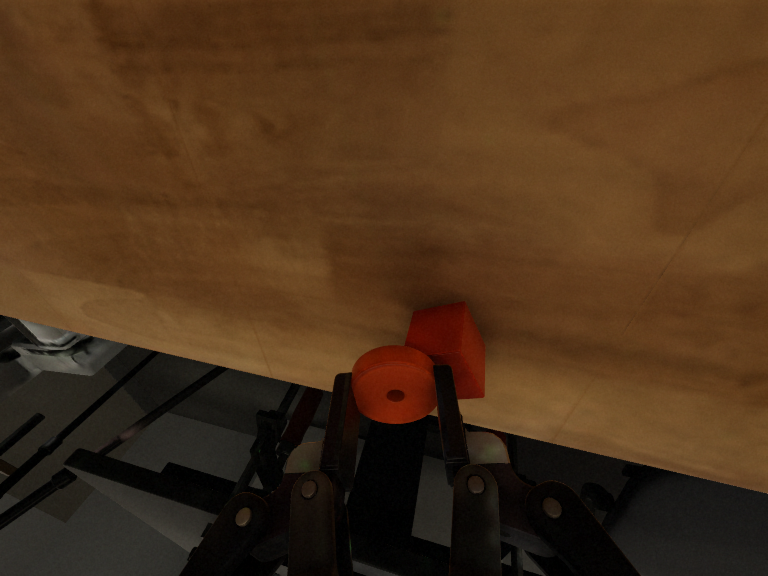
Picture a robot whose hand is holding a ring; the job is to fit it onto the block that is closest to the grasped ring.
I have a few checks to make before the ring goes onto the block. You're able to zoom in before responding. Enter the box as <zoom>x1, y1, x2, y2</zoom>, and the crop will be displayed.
<zoom>270, 210, 550, 490</zoom>
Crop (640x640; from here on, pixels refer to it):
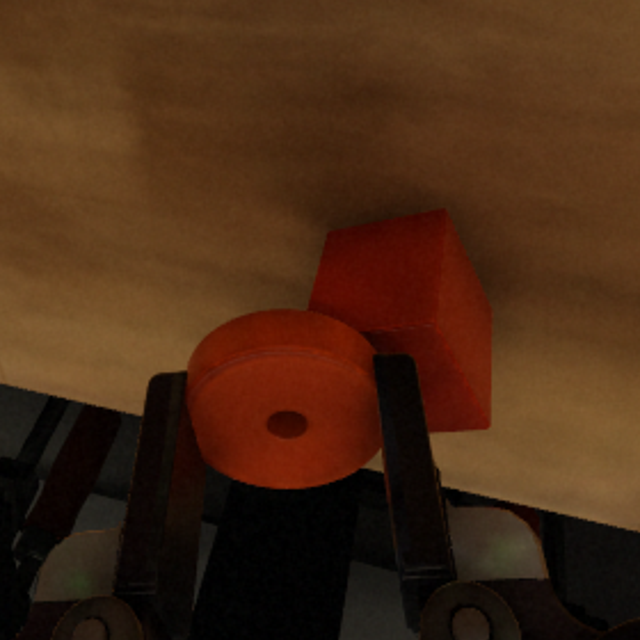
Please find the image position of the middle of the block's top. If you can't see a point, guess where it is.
(394, 387)
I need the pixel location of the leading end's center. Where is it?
(284, 381)
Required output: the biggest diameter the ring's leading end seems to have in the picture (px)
198 px
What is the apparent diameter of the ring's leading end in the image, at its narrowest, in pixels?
140 px
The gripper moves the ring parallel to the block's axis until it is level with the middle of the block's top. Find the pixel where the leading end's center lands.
(295, 345)
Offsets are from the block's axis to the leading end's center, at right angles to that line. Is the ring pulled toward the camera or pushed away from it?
pulled
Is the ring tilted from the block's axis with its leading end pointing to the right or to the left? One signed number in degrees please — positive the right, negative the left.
-12.4
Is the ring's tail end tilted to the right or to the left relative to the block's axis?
right
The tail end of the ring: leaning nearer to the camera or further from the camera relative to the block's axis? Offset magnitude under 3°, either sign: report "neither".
nearer
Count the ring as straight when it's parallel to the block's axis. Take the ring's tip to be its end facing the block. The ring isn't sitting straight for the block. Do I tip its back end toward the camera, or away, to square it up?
Away
